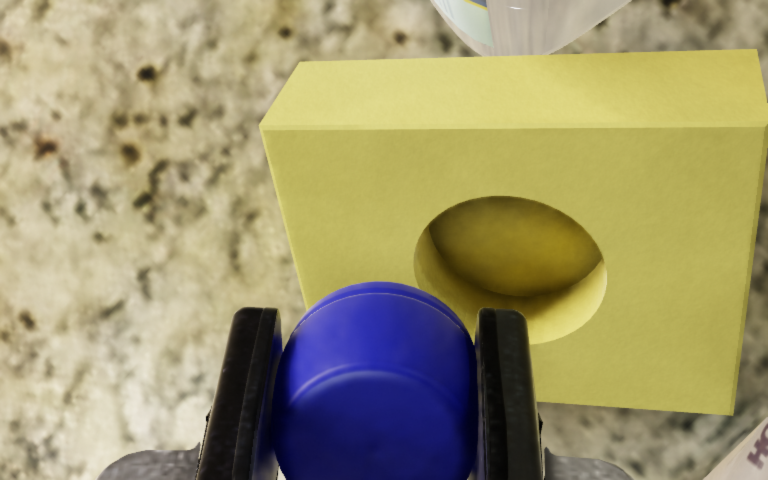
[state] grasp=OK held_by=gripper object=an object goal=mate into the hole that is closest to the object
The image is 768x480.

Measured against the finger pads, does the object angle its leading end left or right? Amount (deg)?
right, 1 deg
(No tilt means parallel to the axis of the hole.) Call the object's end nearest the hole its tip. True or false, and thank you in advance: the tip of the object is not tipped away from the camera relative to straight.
False
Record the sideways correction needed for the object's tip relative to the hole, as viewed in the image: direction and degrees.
Right, 8°
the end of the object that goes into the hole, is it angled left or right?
left
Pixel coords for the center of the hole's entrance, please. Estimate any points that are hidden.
[507, 274]
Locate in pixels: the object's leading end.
[381, 359]
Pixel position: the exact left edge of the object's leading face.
[290, 342]
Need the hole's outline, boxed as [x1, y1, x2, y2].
[413, 195, 606, 344]
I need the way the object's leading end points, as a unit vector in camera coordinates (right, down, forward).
[0.04, -0.42, 0.91]
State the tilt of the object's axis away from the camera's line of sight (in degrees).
32 deg
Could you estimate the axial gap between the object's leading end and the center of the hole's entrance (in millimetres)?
26.5 mm
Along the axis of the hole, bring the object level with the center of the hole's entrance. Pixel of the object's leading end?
[414, 256]
